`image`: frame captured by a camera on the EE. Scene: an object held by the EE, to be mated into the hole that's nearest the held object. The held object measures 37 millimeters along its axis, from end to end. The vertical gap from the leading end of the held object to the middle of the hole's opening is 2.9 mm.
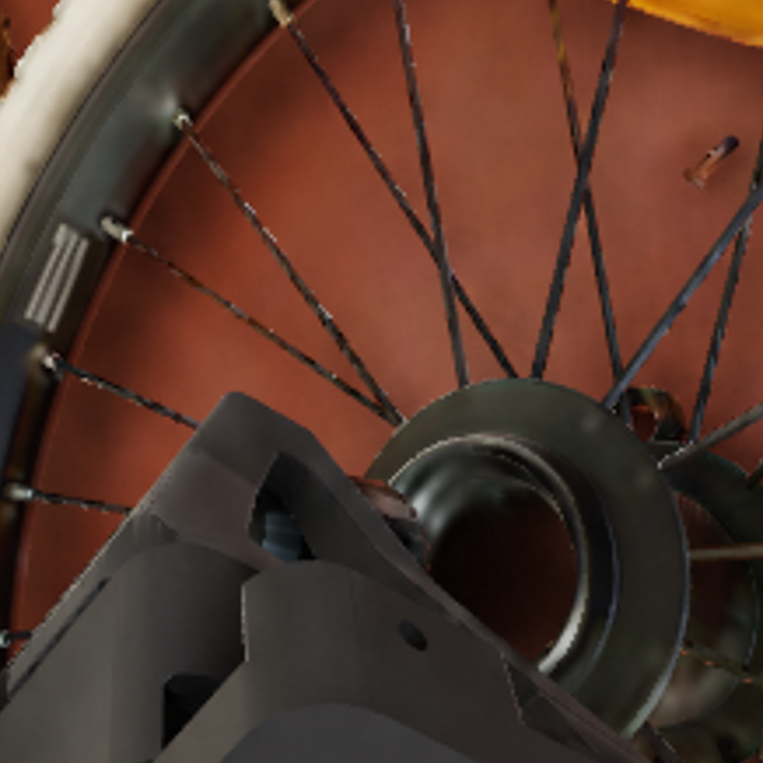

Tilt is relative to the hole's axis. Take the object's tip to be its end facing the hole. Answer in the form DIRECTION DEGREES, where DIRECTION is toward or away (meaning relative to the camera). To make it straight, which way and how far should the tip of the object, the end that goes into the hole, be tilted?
away 7

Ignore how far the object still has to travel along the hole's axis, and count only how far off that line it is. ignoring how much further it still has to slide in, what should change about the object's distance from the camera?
make it closer

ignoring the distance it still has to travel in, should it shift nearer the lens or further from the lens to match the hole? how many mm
nearer the lens, 13 mm

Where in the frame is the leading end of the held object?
(375, 563)

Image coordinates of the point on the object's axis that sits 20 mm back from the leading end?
(277, 545)

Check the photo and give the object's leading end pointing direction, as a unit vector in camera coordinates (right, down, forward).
[0.73, 0.27, 0.63]

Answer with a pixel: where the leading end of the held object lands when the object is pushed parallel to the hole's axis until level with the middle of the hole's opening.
(386, 565)
